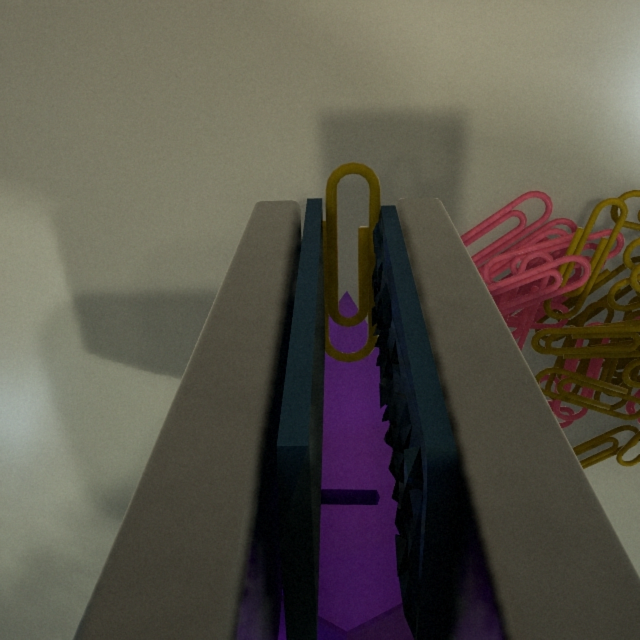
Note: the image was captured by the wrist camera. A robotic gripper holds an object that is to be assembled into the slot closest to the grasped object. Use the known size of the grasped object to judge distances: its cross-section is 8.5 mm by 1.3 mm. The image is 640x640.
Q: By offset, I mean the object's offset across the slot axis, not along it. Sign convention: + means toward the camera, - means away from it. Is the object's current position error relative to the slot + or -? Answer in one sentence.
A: The error is -.

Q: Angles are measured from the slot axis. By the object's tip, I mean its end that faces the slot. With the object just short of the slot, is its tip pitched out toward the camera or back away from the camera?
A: Out toward the camera
